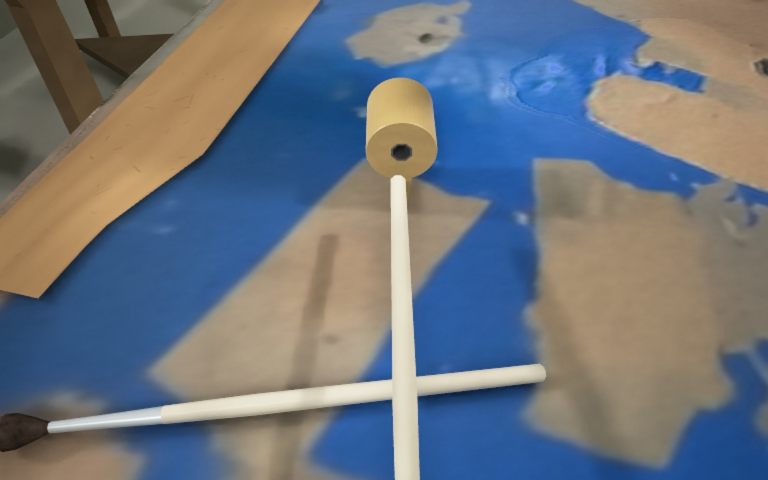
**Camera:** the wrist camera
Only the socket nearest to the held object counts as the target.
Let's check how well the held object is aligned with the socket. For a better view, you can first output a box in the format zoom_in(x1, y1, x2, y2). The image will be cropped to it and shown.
zoom_in(330, 100, 450, 220)
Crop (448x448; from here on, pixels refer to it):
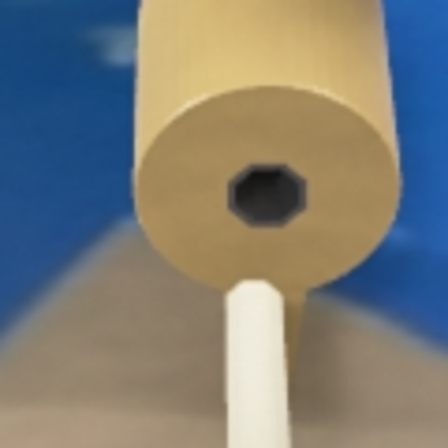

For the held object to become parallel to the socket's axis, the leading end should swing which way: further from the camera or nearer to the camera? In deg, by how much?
nearer, 6°

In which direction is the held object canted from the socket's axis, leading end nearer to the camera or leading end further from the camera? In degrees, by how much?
further, 6°
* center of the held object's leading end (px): [253, 299]
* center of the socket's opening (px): [267, 195]
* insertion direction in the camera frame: [0.00, -0.73, 0.69]
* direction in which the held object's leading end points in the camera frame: [0.00, -0.66, 0.75]
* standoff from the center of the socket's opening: 18.9 mm
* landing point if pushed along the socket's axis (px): [250, 193]
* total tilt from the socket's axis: 6°
